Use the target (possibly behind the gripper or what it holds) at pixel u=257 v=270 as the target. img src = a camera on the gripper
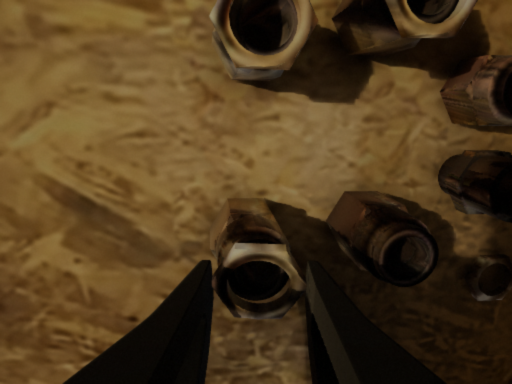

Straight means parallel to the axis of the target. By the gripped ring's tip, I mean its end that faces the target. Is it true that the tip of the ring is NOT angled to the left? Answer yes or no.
yes

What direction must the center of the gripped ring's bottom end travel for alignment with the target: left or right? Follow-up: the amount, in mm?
right, 0.3 mm

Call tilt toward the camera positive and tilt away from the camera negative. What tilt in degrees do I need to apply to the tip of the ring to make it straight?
-10°

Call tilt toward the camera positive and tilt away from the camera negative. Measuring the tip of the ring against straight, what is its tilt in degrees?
+10°

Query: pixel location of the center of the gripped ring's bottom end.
(259, 278)

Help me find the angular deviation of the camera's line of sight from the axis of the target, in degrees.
26 degrees

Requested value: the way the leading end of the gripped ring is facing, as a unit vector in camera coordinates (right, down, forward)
[0.02, -0.43, 0.90]

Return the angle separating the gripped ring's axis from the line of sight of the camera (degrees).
38 degrees

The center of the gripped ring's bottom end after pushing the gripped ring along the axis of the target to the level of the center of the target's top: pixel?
(257, 271)
